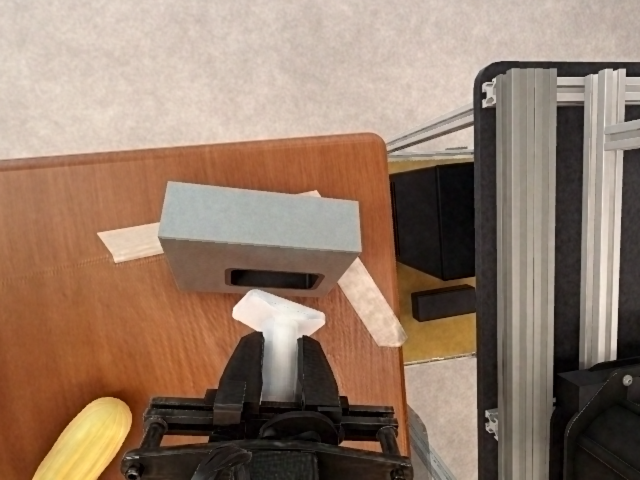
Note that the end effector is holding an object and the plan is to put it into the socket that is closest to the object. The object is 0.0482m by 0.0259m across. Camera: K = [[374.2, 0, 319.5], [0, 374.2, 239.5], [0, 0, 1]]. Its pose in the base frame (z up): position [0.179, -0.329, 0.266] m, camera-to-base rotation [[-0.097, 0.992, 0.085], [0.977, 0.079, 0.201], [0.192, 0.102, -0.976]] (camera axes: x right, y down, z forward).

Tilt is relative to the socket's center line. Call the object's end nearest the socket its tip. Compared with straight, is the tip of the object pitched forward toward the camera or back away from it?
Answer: The tip is pitched back away from the camera.

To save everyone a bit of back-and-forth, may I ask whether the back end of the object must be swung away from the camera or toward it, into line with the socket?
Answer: Away

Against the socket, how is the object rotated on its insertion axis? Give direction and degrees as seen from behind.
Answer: Clockwise 23°

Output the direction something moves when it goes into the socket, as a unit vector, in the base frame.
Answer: [-0.86, 0.00, -0.51]

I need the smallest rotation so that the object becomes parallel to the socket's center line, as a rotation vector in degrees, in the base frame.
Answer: [-1, 18, 3]

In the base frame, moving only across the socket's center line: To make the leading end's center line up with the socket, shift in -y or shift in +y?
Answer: -y

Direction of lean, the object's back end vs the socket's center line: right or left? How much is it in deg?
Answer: 1 degree left

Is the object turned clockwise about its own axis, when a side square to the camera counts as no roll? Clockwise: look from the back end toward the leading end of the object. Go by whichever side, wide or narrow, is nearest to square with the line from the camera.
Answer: yes

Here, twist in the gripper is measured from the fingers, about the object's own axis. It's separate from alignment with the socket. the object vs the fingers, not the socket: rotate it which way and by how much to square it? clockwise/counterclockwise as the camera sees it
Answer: counterclockwise, 27°

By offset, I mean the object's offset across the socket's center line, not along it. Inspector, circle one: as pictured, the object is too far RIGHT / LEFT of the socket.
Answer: Right

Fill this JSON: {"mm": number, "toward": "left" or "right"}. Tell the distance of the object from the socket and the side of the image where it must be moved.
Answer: {"mm": 4, "toward": "left"}

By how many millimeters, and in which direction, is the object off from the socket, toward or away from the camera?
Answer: 7 mm toward the camera
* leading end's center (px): [280, 311]
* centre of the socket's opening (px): [274, 280]
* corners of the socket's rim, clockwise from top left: [231, 269], [320, 274], [310, 289], [230, 285]
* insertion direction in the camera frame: [-0.01, -0.90, 0.43]
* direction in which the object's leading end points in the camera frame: [-0.03, -0.73, 0.68]
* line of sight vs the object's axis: 58 degrees
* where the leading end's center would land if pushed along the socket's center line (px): [281, 276]
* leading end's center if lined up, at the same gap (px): [272, 314]
